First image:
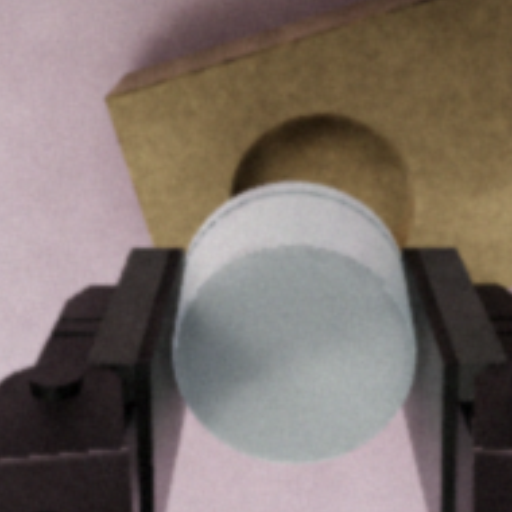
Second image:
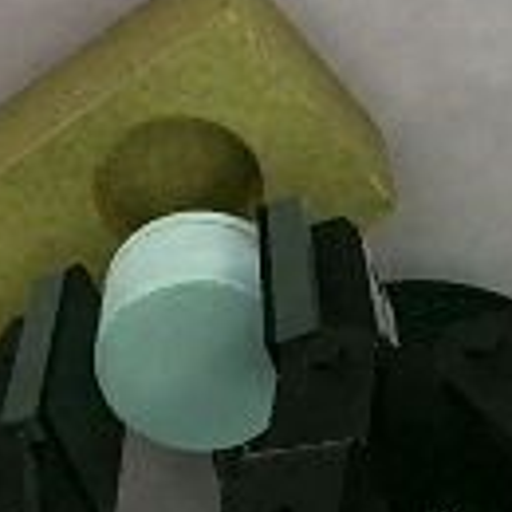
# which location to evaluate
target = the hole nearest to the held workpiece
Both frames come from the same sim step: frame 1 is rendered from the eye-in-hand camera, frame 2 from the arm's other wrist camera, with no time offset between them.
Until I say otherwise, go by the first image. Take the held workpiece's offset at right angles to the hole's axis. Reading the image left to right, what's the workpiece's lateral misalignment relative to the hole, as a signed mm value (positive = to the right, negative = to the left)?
-4.8 mm

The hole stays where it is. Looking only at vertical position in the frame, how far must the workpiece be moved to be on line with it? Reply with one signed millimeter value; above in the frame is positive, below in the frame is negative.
+1.6 mm

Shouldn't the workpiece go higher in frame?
Yes

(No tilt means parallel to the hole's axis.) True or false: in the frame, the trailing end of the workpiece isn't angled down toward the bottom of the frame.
False
